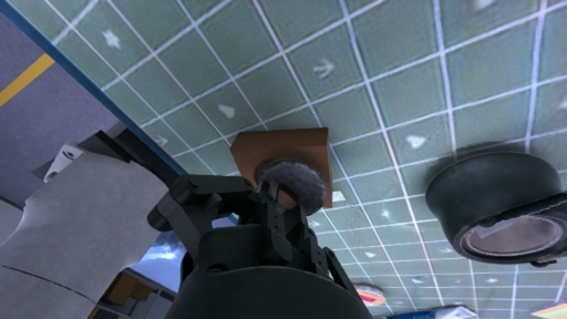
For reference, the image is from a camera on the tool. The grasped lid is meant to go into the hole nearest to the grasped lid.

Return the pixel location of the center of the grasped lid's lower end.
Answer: [294, 182]
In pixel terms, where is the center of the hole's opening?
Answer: [282, 180]
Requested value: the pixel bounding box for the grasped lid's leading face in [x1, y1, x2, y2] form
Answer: [267, 157, 323, 205]
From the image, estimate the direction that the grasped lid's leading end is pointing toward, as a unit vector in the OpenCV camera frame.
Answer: [0.25, -0.48, 0.84]
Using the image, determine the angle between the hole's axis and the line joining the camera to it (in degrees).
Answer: 49.1°
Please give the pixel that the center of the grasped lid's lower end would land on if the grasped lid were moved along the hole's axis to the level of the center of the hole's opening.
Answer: [296, 170]
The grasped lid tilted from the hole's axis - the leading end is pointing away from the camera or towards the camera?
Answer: Away
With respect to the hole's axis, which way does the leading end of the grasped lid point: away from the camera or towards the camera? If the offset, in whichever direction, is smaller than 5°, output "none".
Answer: Away
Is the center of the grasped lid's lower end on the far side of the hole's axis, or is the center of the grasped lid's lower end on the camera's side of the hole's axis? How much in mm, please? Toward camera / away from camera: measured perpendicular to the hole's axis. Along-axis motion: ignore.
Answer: Camera's side, 18.6 mm
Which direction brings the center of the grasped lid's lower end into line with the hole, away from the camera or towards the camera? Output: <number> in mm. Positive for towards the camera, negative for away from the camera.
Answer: -18.6
